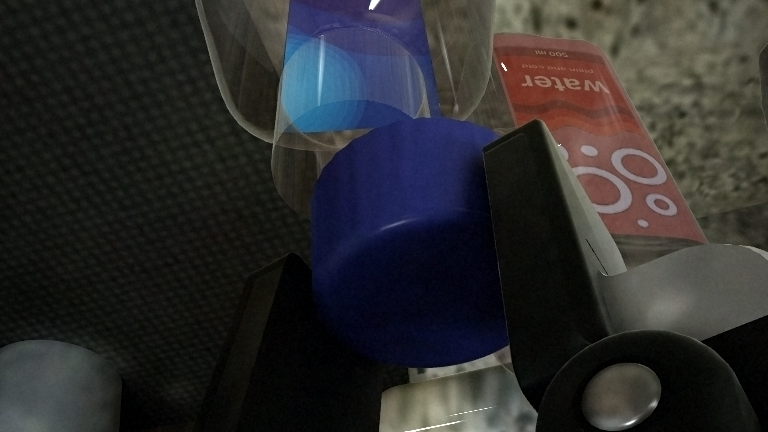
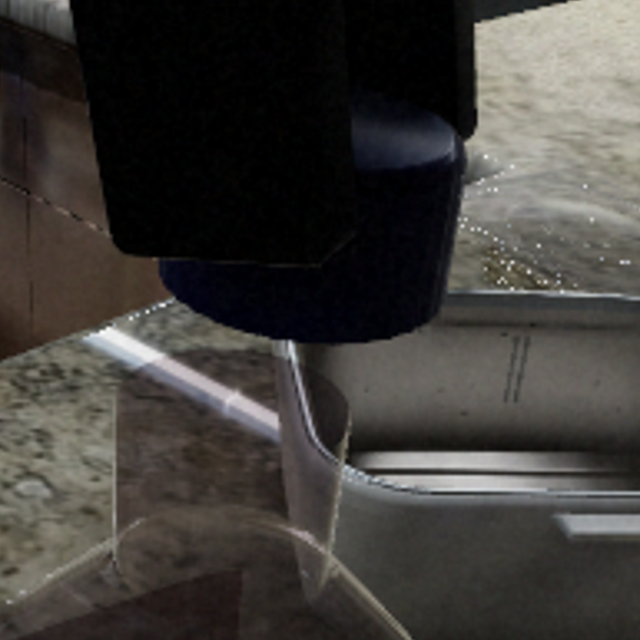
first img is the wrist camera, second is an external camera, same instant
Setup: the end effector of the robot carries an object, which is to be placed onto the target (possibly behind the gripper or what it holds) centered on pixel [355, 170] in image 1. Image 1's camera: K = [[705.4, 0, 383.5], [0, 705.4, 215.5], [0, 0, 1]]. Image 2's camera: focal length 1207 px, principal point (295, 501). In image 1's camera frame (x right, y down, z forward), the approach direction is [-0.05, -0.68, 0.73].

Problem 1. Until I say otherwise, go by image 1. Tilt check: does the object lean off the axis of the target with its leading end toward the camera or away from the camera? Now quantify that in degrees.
0 degrees
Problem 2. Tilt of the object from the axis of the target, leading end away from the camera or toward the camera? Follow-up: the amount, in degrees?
0 degrees
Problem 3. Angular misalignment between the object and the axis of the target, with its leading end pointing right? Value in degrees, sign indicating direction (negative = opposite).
-1
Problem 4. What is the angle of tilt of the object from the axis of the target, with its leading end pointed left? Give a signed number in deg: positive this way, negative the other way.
+1
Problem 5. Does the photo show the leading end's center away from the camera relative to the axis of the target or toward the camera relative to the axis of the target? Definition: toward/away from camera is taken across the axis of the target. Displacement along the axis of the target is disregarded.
toward
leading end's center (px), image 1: (422, 208)
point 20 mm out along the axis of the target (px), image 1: (358, 265)
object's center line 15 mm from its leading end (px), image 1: (435, 291)
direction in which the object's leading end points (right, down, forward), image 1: [-0.06, -0.69, 0.72]
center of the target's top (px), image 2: (234, 405)
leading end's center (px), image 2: (302, 274)
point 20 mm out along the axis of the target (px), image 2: (246, 233)
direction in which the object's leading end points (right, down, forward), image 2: [-0.11, 0.80, 0.58]
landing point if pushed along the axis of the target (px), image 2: (291, 376)
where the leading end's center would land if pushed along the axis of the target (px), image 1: (415, 152)
